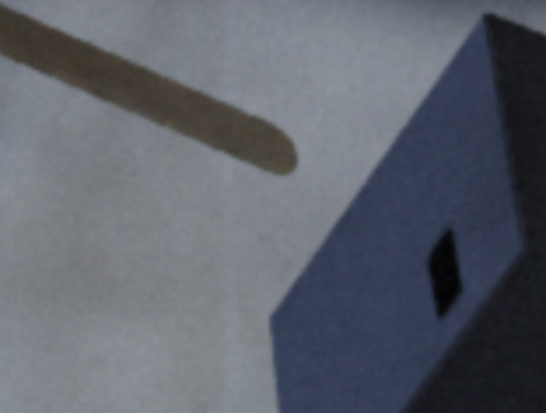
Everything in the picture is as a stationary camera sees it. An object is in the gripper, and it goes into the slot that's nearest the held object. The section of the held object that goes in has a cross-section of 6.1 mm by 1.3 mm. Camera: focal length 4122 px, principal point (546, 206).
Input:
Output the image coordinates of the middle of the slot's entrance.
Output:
(444, 274)

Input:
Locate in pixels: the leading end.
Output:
(293, 157)

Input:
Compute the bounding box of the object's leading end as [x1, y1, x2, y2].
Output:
[285, 133, 300, 182]

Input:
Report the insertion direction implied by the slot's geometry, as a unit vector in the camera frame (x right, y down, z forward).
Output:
[0.85, 0.32, 0.41]

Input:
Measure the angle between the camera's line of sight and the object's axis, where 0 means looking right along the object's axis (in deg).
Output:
59 deg

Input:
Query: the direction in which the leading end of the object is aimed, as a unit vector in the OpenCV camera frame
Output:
[0.75, 0.34, 0.56]

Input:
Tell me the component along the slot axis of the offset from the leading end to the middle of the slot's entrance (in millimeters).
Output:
18.1 mm

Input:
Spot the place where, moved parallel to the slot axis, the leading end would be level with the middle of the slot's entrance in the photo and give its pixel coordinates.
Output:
(464, 221)

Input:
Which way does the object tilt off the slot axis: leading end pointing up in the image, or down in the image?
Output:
Down

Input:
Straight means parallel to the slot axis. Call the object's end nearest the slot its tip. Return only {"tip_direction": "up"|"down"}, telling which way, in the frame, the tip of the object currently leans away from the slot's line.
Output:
{"tip_direction": "down"}

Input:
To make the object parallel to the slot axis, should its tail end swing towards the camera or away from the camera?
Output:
Away

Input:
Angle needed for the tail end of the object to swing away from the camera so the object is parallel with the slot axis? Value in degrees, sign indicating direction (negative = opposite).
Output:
+10

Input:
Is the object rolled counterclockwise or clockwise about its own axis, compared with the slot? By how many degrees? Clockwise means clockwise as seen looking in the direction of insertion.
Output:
Clockwise, 3 deg

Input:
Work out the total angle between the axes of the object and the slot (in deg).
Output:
11 deg
